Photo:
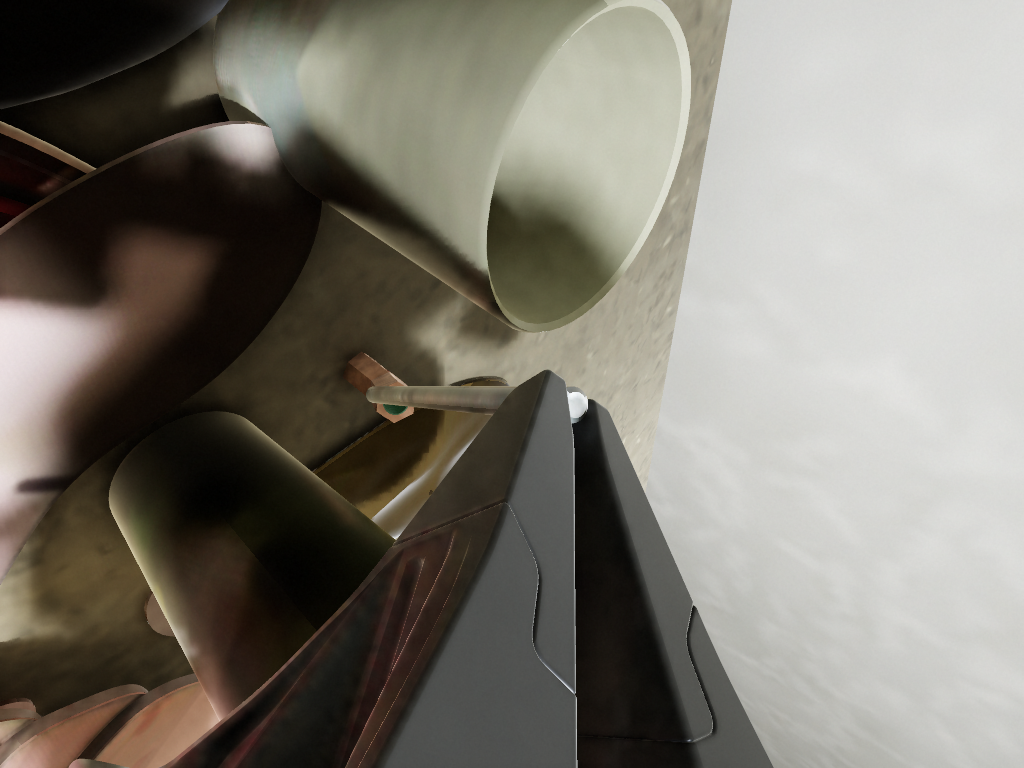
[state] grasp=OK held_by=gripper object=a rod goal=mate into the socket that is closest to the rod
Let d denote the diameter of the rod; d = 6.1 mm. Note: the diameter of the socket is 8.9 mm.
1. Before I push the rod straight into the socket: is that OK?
No. Tilt the rod's tail end 9° left and 7° down in the image, pivoting on its leading end. Move the rod 8.4 mm right and 3.7 mm down in the image. Then guide it straight in.
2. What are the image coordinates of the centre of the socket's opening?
(395, 402)
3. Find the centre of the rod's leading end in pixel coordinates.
(373, 394)
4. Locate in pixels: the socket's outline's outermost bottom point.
(396, 413)
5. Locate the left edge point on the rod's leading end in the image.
(365, 394)
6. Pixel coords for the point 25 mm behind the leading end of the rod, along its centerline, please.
(391, 395)
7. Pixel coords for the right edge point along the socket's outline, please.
(407, 401)
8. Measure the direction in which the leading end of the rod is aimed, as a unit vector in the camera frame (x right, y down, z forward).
[-0.45, 0.00, 0.89]
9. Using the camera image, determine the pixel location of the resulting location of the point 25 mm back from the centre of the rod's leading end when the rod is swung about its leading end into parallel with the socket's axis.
(379, 405)
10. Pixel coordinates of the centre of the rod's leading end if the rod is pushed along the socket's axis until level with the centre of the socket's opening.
(373, 393)
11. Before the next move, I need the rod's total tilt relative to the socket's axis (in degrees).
12
